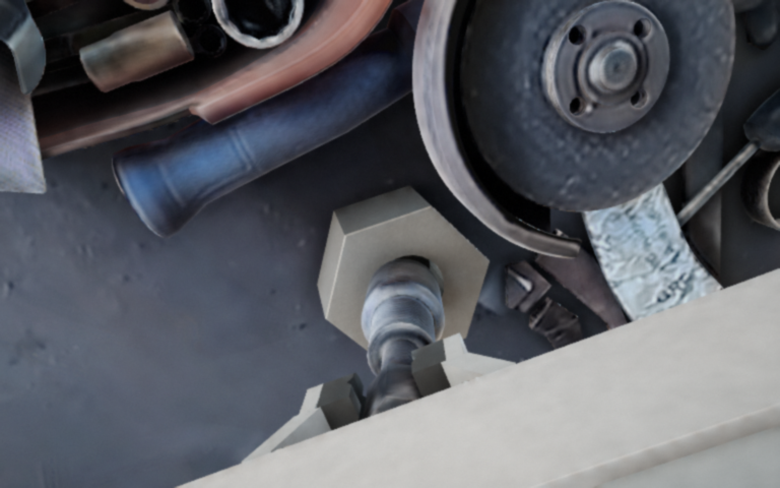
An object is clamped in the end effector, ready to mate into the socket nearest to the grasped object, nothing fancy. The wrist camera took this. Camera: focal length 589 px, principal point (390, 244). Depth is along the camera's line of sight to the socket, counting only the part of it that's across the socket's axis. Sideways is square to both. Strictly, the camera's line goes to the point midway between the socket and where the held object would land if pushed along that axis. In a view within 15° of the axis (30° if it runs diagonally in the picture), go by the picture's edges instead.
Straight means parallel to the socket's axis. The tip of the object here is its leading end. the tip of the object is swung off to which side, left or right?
right
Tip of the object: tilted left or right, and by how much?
Right by 9°
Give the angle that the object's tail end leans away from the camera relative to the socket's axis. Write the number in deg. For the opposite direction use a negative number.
-11
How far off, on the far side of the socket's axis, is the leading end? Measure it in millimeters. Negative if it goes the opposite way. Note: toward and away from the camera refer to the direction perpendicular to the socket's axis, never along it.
-2
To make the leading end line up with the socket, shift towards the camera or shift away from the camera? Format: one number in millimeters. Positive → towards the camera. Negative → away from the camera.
-2
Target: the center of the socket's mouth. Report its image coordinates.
(408, 289)
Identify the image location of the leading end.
(403, 293)
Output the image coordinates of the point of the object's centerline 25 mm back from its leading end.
(402, 313)
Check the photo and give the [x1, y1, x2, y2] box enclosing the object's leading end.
[367, 258, 439, 327]
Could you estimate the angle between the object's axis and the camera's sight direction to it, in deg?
19
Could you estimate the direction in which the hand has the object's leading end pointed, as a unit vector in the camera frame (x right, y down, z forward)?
[0.03, -0.24, 0.97]
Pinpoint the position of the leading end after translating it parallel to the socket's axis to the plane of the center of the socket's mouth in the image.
(401, 290)
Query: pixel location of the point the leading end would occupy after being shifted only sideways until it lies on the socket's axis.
(410, 293)
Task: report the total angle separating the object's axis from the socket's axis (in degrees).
14
